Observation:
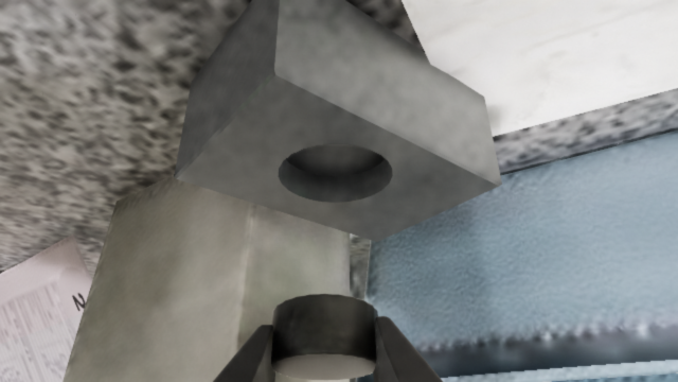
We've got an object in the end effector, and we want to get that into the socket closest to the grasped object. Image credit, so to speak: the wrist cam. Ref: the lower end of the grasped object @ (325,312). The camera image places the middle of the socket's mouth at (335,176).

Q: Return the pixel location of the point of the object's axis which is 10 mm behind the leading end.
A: (324,354)

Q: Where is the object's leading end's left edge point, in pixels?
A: (272,312)

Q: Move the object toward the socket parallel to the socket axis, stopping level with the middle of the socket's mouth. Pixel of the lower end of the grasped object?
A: (325,207)

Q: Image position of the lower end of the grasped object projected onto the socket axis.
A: (336,292)

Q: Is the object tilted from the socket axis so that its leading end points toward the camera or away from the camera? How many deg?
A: Away, 5°

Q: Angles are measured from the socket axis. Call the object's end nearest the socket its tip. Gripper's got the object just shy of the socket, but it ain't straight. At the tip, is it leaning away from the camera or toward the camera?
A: Away

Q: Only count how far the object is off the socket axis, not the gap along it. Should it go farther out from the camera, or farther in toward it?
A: Farther in toward the camera, 16.6 mm.

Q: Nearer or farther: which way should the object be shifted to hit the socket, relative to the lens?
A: Nearer

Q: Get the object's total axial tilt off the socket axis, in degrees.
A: 6°
